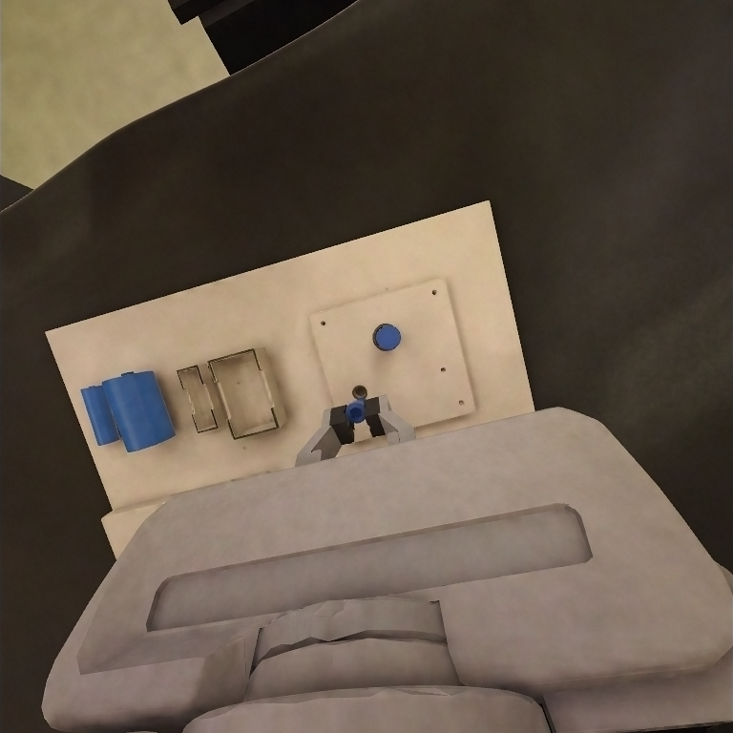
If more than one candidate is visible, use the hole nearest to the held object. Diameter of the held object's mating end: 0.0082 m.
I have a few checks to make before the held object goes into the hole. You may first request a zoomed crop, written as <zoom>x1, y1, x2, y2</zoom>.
<zoom>320, 350, 420, 450</zoom>
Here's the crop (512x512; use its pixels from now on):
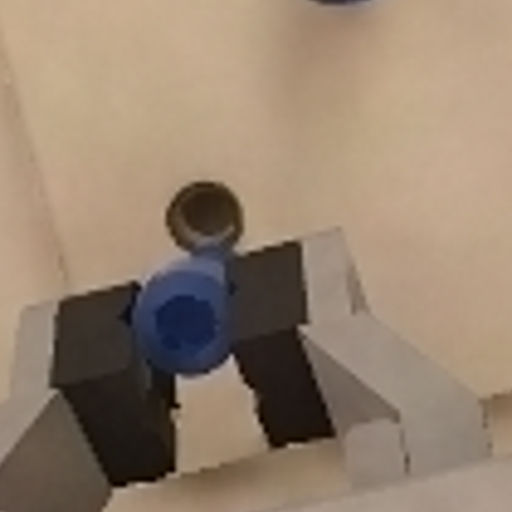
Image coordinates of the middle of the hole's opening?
[205, 219]
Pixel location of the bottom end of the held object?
[215, 272]
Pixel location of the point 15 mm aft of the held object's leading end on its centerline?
[200, 297]
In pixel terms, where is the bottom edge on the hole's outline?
[205, 247]
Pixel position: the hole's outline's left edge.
[177, 219]
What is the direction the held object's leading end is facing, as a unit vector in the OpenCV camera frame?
[0.11, -0.08, 0.99]
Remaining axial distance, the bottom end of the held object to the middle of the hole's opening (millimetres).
Hard to tell when looking along the axis: about 27 to 50 mm. A side view would settle it.
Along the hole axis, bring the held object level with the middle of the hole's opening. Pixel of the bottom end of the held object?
[225, 224]
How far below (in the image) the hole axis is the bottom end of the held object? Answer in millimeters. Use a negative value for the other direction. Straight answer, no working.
+0.8
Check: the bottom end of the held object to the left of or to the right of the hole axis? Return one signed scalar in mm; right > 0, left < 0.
+3.2
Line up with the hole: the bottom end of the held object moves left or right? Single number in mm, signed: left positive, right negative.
+3.2
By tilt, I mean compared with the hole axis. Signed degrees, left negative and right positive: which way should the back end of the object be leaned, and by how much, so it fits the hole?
+4°
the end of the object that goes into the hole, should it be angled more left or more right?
left
